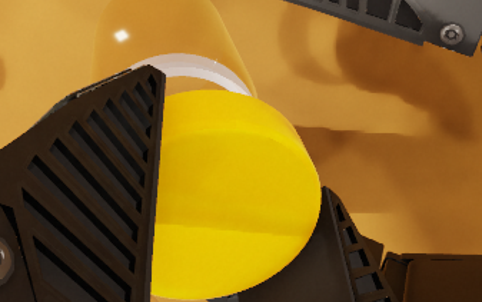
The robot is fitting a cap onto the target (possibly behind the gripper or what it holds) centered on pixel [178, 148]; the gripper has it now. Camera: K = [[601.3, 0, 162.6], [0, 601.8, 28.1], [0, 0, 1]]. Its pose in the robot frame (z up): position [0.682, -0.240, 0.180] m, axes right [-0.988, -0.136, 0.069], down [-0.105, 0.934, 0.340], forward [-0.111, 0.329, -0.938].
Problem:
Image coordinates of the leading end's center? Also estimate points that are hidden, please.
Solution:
(197, 178)

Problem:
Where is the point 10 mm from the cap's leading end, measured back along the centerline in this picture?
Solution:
(206, 214)

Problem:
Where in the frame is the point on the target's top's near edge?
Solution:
(162, 68)

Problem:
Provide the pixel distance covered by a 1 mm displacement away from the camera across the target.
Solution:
4.0

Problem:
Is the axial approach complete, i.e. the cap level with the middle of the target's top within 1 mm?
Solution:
No

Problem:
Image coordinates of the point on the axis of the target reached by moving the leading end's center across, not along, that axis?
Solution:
(182, 172)

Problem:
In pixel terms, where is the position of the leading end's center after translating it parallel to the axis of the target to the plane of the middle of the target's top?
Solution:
(192, 154)

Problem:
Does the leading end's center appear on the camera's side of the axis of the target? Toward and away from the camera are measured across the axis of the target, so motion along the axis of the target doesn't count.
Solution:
No

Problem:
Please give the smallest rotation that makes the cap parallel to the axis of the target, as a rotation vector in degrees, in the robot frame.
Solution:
[6, 3, 0]

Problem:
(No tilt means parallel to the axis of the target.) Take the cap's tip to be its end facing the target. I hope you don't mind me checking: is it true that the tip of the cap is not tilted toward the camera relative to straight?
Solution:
No

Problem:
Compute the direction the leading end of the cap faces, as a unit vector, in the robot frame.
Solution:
[0.05, -0.11, -0.99]

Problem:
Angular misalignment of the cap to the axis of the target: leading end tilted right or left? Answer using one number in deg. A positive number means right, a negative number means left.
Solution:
-1

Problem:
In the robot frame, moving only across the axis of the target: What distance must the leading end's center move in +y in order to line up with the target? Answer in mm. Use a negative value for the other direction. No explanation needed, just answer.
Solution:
-1

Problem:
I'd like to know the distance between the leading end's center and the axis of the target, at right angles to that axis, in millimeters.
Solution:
4 mm
